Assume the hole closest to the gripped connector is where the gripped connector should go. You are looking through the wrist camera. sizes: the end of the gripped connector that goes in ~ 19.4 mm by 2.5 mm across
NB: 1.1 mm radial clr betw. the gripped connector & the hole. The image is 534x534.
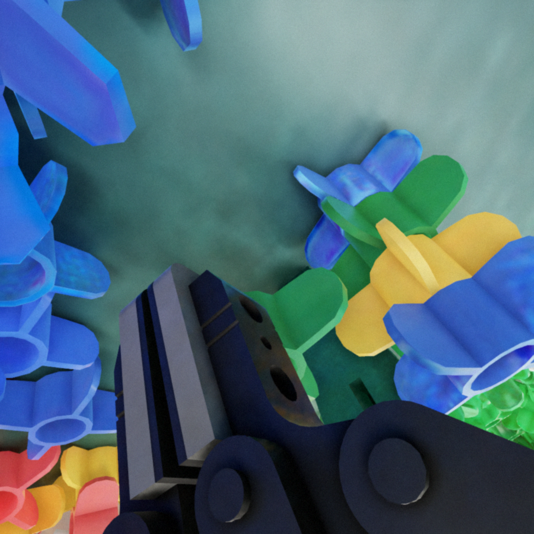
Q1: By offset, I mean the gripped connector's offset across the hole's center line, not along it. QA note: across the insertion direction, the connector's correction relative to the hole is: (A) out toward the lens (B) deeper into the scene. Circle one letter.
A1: A
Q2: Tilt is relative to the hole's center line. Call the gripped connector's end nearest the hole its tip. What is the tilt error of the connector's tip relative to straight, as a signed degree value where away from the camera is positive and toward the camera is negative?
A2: -5°
